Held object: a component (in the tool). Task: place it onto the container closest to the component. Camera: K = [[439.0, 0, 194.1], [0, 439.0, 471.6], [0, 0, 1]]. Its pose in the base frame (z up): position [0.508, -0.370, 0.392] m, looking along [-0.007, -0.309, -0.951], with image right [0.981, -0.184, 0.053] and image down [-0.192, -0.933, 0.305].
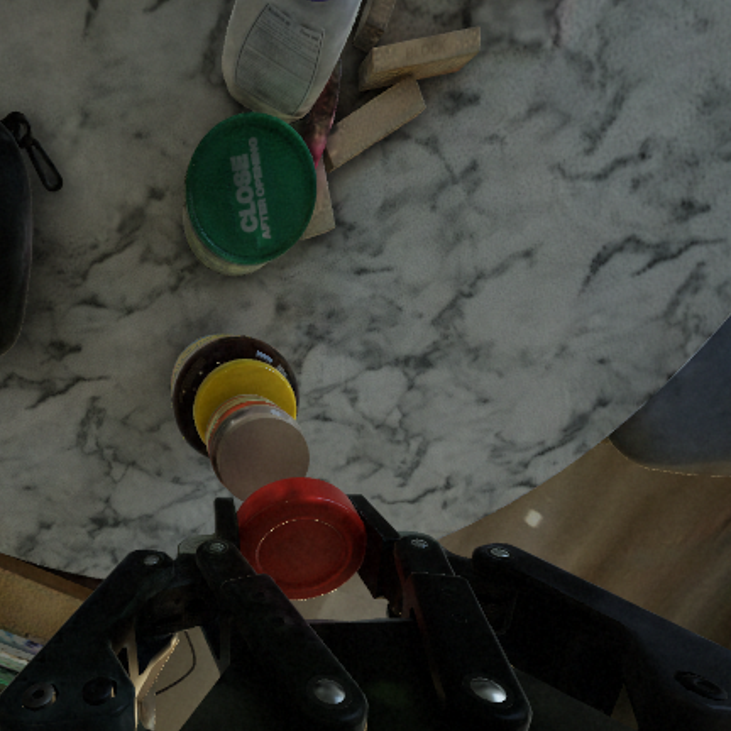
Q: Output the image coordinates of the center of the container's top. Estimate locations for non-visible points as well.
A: (264, 462)
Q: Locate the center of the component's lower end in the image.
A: (293, 529)
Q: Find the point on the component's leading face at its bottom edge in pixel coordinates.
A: (287, 575)
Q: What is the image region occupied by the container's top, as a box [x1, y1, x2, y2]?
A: [219, 417, 309, 504]
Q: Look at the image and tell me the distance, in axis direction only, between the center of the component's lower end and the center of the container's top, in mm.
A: 40.0
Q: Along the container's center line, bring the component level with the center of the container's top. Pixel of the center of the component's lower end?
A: (269, 490)
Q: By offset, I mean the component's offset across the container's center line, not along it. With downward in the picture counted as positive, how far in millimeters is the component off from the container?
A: +12.9 mm
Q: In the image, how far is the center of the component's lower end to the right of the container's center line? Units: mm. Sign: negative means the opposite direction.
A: 2.7
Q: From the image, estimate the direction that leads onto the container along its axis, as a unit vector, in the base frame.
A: [0.00, 0.00, -1.00]
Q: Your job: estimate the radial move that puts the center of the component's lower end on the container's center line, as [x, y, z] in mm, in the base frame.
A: [-0.3, 13.2, 0.0]
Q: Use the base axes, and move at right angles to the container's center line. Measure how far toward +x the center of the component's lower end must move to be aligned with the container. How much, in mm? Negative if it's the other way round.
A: -0.3
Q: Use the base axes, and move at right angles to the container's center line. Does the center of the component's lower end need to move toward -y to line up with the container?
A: No
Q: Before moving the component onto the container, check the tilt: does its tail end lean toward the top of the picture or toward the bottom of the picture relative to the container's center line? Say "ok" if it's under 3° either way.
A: Down
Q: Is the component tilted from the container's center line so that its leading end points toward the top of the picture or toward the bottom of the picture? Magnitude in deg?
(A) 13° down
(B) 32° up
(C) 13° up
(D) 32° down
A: C
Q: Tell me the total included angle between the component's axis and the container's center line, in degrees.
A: 13
